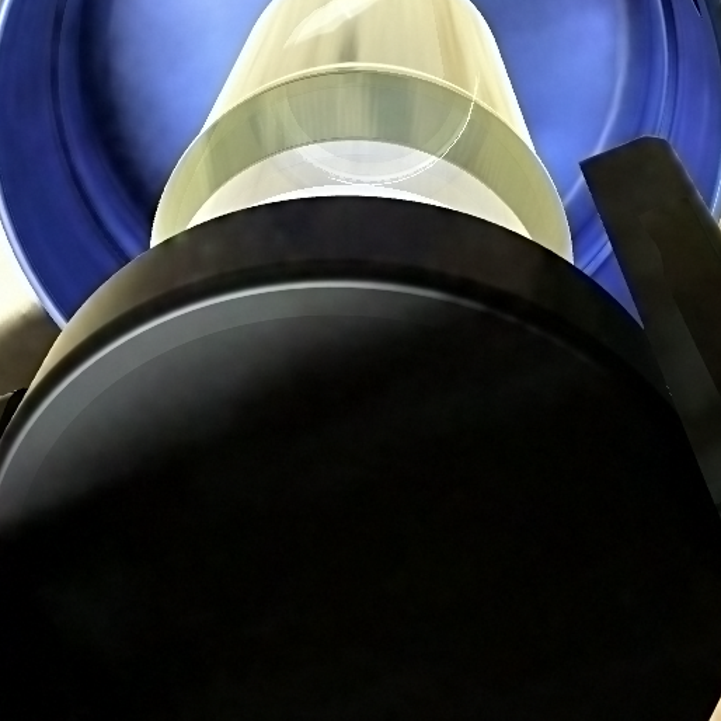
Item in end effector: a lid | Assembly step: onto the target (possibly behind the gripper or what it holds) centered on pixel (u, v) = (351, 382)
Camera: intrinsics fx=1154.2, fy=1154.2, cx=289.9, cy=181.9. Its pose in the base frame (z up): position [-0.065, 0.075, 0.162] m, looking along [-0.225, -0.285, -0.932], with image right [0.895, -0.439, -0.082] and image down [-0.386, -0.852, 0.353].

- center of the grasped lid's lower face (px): (352,509)
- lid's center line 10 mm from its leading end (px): (346,604)
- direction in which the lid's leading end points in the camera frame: [0.09, -0.36, 0.93]
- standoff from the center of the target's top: 24.8 mm
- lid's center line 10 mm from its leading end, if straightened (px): (348,604)
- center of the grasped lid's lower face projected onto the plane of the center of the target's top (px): (361,345)
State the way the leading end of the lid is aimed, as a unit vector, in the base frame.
[0.01, 0.00, -1.00]
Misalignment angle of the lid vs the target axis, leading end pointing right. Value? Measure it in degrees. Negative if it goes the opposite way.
1
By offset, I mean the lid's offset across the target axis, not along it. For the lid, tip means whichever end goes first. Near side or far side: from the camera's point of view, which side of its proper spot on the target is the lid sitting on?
Near side
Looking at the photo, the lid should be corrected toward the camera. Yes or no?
No
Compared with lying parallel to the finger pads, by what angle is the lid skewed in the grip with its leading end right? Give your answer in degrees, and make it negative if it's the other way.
0
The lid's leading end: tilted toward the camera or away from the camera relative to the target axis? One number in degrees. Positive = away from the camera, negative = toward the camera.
0
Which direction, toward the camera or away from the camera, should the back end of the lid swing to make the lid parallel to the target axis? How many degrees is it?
0°
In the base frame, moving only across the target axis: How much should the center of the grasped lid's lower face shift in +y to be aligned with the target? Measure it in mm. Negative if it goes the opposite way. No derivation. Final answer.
-3.2
